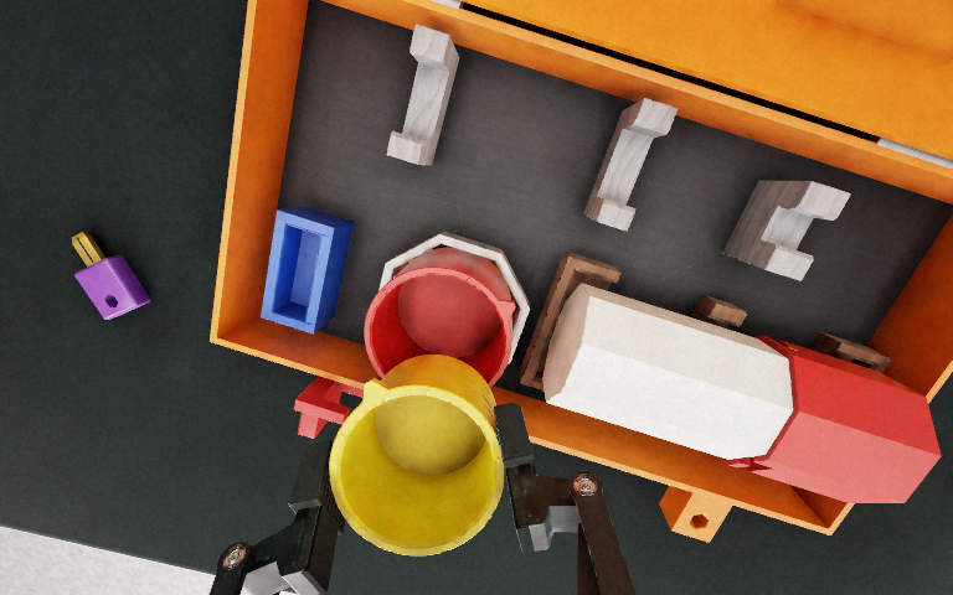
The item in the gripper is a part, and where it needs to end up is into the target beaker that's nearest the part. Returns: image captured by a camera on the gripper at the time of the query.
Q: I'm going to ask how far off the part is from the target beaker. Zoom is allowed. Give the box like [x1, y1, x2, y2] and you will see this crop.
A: [260, 125, 730, 595]
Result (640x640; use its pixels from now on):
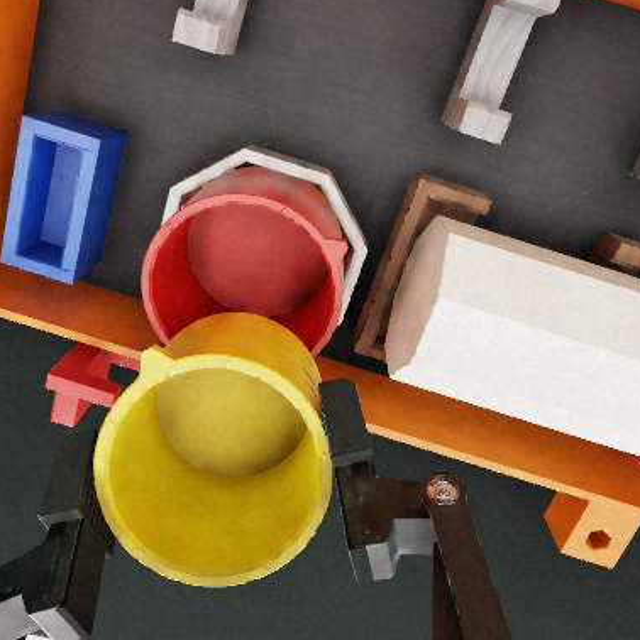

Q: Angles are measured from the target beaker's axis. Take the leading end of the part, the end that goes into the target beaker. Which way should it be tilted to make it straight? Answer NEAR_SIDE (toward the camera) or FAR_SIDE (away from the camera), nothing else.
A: NEAR_SIDE

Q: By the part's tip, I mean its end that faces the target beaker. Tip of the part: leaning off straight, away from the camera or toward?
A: Away

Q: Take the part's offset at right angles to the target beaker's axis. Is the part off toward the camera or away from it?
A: away

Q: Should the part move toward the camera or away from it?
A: toward

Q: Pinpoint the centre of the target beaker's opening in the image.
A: (240, 293)

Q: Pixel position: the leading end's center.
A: (236, 397)

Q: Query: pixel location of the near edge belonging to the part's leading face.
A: (266, 317)

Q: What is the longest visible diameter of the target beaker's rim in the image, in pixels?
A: 186

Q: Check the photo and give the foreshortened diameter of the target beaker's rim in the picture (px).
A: 169

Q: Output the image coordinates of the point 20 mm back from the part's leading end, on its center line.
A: (227, 426)

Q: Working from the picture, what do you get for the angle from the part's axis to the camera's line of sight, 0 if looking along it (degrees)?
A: 20

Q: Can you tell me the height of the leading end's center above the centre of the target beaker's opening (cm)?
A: 0.74

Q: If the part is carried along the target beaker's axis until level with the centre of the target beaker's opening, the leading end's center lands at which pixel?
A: (240, 383)
